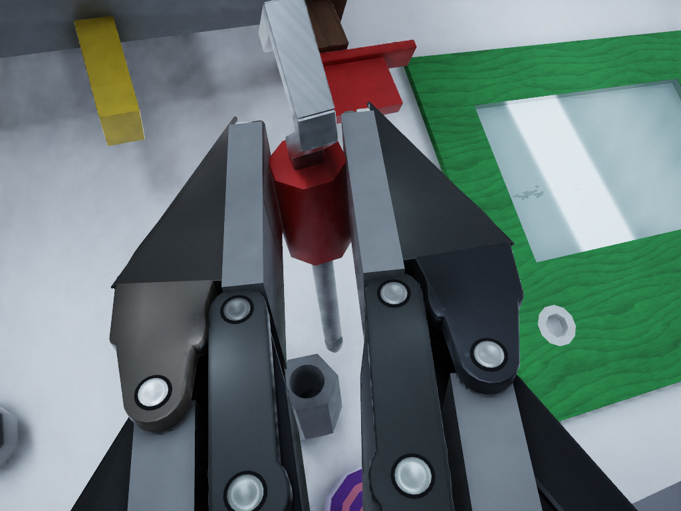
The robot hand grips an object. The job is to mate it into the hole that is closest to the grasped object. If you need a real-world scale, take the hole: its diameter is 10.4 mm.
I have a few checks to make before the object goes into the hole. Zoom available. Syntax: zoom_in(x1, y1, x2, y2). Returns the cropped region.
zoom_in(230, 290, 400, 460)
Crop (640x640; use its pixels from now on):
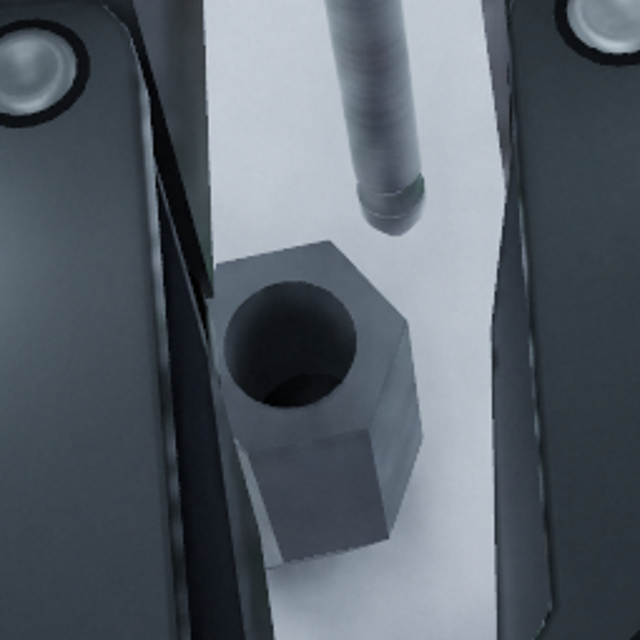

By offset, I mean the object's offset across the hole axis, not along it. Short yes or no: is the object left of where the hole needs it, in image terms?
No
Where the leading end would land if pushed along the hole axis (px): [403, 282]
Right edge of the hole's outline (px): [355, 330]
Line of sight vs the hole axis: 22°
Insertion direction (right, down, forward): [0.05, 0.55, 0.83]
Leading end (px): [396, 225]

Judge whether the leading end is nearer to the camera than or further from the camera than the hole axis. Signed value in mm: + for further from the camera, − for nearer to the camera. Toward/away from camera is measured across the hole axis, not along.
3.1
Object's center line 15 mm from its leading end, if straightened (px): [384, 134]

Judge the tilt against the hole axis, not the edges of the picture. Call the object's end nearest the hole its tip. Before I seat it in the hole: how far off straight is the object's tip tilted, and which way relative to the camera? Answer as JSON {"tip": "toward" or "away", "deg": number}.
{"tip": "toward", "deg": 4}

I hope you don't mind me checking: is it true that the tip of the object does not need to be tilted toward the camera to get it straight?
Yes
